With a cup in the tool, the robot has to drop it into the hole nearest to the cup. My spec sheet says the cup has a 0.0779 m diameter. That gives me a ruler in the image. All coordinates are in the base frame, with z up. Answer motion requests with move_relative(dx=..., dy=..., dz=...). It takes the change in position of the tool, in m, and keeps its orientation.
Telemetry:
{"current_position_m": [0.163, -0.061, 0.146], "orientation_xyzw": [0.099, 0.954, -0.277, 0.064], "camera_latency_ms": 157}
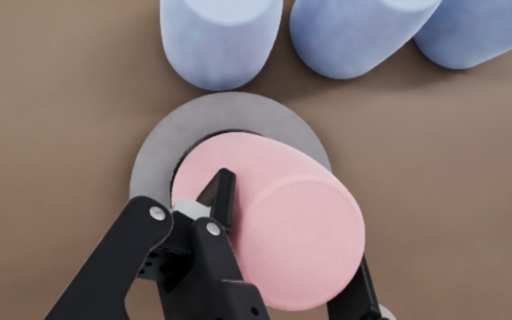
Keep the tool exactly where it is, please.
move_relative(dx=0.000, dy=0.000, dz=0.000)

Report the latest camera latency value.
157 ms
